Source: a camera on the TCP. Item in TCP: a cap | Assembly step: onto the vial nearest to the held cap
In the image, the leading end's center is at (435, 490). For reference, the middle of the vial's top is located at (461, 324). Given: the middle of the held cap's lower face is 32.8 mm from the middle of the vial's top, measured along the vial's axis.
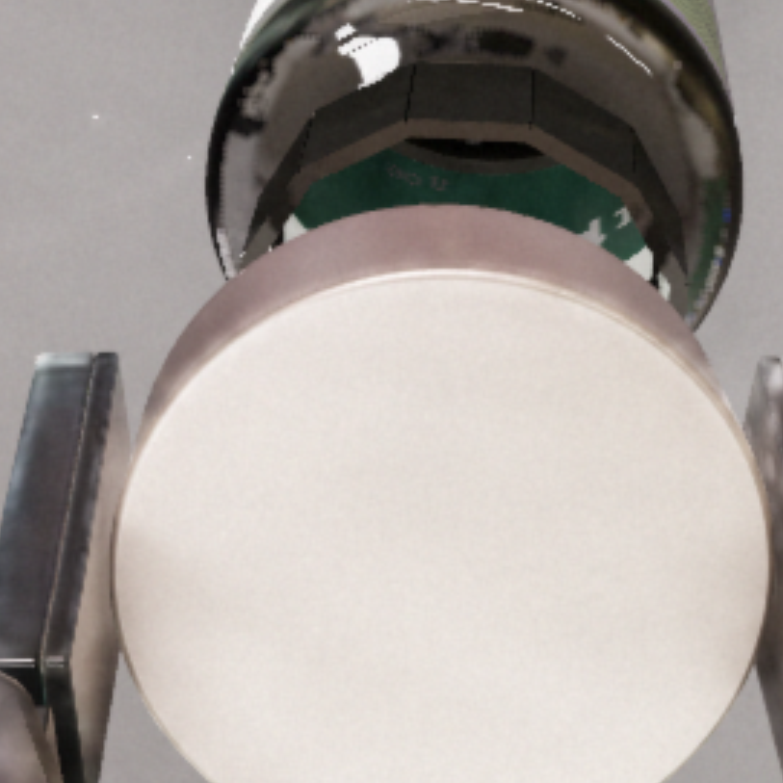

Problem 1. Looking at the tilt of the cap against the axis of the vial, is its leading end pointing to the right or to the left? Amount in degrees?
4 degrees left
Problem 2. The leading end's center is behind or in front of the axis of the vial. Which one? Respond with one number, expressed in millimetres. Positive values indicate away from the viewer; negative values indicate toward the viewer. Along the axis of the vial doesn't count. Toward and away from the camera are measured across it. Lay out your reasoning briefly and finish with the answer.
Leading end at (435, 490), vial at (461, 324)
Gap along the axis ≈ 32.8 mm
Pushed straight on, it lands at (453, 308)
Its miss has a component of 14.8 px toward the viewer
Scale that way ≈ 8.19 px/mm
Offset = 14.8 / 8.19 = 1.8 mm
Final answer: -1.8
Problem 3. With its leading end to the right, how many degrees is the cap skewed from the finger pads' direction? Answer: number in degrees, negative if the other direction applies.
0
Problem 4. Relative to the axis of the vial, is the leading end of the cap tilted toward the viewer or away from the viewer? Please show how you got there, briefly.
Leading end at (435, 490)
10 mm back along its center line: (439, 541)
If it were straight, that would be at (428, 558)
The difference has a component of 16.6 px toward the viewer
At about 9.35 px/mm, that's 16.6 / 9.35 = 1.8 mm
Its tail end leans asin(1.8 / 10) = 10° that way, so its leading end points away from the viewer
Final answer: away
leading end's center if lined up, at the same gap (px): (444, 507)
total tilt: 11 degrees
